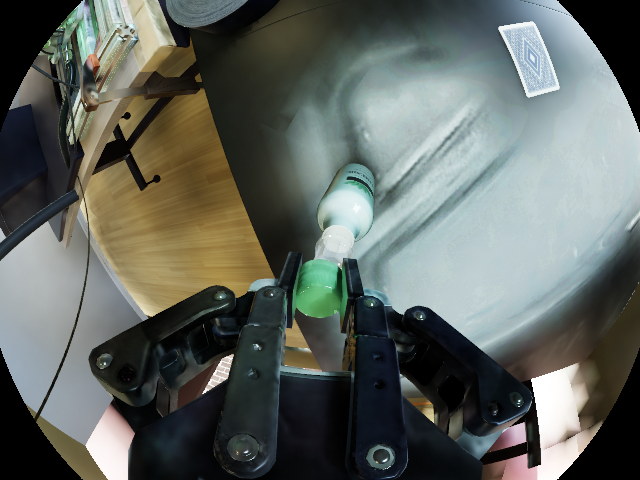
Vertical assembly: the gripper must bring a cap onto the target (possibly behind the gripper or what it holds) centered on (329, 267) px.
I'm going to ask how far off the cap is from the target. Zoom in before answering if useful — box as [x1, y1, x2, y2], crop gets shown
[280, 200, 380, 300]
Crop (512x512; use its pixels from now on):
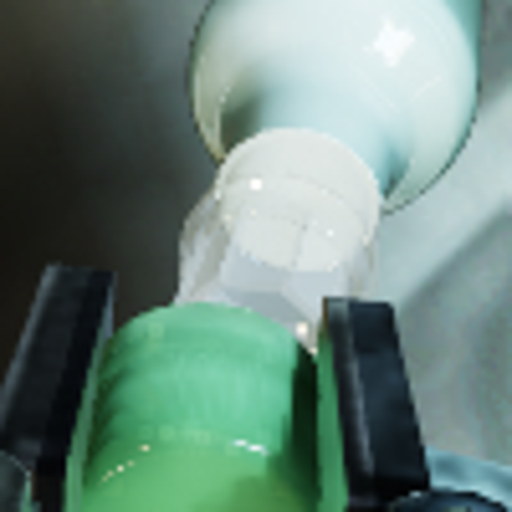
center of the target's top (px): (252, 347)
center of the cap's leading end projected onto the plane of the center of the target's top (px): (228, 324)
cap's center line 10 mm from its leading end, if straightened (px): (182, 457)
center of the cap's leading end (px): (205, 392)
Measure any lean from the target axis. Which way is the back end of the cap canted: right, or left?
It's canted right.
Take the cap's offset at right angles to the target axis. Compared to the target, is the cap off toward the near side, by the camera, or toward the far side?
Toward the near side, 2.2 mm.
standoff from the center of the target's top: 0.0119 m
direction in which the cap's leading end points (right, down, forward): [0.04, -0.55, 0.84]
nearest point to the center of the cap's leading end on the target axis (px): (231, 416)
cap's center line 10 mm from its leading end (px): (201, 459)
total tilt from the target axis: 11°
